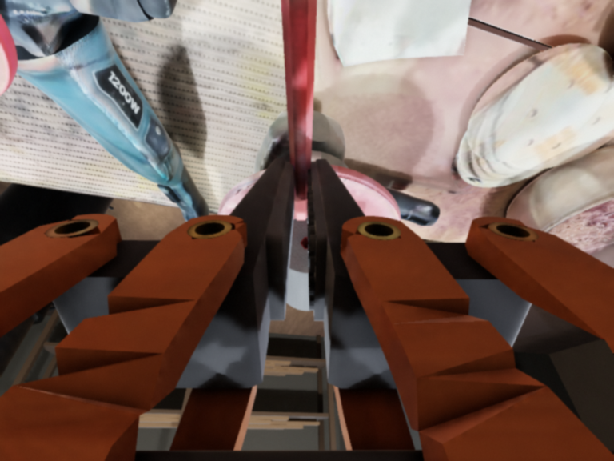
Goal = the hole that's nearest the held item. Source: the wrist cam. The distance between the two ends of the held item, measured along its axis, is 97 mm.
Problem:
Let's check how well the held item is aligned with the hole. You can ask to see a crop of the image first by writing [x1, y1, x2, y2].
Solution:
[220, 140, 370, 290]
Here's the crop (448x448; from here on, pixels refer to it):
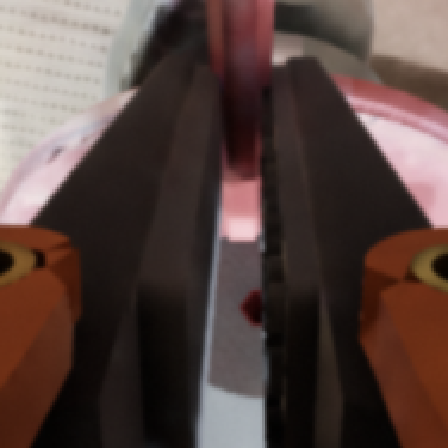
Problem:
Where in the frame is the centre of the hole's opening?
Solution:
(264, 307)
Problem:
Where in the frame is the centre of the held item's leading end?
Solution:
(242, 222)
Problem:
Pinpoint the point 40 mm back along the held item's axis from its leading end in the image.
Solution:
(240, 37)
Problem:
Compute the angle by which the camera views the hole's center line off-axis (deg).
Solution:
35 degrees
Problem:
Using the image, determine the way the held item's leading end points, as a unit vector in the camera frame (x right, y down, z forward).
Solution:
[-0.01, 0.48, 0.88]
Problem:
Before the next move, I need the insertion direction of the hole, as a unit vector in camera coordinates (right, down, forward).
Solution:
[-0.02, 0.61, 0.79]
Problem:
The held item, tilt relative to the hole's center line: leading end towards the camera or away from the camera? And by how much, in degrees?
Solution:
Away, 9 degrees
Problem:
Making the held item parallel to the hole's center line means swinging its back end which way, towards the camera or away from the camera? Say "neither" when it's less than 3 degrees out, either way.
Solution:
Away
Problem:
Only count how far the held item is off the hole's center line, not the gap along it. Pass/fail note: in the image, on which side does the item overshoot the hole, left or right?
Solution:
Left
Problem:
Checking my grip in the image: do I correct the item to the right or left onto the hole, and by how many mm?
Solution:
Right, 4 mm
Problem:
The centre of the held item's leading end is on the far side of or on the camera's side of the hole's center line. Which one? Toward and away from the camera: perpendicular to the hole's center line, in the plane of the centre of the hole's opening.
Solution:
Camera's side
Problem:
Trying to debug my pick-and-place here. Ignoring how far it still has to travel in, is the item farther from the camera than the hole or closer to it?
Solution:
Closer
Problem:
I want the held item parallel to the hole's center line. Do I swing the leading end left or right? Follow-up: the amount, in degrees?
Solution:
0 degrees
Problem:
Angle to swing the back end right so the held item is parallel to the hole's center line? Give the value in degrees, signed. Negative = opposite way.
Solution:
0
